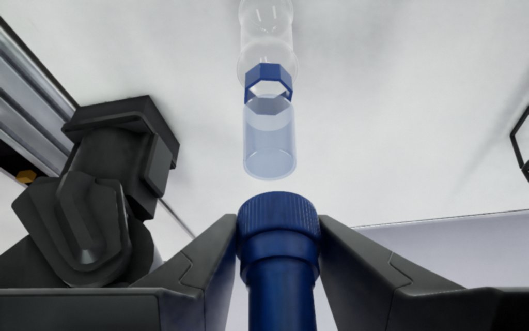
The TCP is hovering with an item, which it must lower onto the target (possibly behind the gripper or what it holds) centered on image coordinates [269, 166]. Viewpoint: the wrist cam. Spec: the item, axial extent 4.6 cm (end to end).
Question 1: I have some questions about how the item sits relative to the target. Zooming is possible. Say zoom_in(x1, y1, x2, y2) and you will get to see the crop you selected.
zoom_in(130, 31, 430, 331)
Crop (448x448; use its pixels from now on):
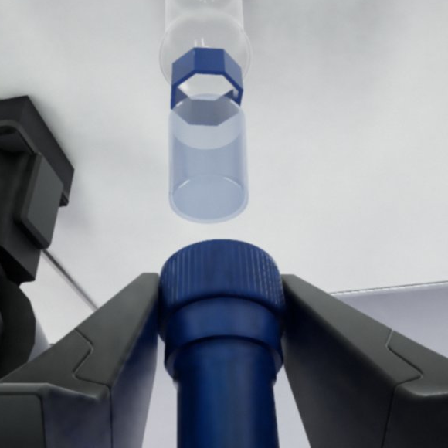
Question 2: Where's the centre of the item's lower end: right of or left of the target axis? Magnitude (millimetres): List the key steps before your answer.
Leading end at (219, 279), target at (208, 202)
Gap along the axis ≈ 19.7 mm
Pushed straight on, it lands at (216, 211)
Its miss has a component of 7.6 px right
Scale that way ≈ 3.92 px/mm
Offset = 7.6 / 3.92 = 1.9 mm
Answer: 1.9 mm right
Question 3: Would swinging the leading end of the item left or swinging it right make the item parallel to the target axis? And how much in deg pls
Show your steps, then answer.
Leading end at (219, 279)
30 mm back along its center line: (225, 406)
If it were straight, that would be at (224, 417)
The difference has a component of 1.3 px right
At about 5.26 px/mm, that's 1.3 / 5.26 = 0.2 mm
Its rear end leans asin(0.2 / 30) = 0° that way
Answer: 0°
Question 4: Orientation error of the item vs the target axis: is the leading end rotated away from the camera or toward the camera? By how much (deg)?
11° away
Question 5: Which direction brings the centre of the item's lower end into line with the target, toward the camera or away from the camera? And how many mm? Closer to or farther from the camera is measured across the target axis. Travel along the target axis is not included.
4.0 mm toward
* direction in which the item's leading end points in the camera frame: [-0.01, -0.67, 0.74]
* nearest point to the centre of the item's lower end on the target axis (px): (210, 271)
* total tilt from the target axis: 11°
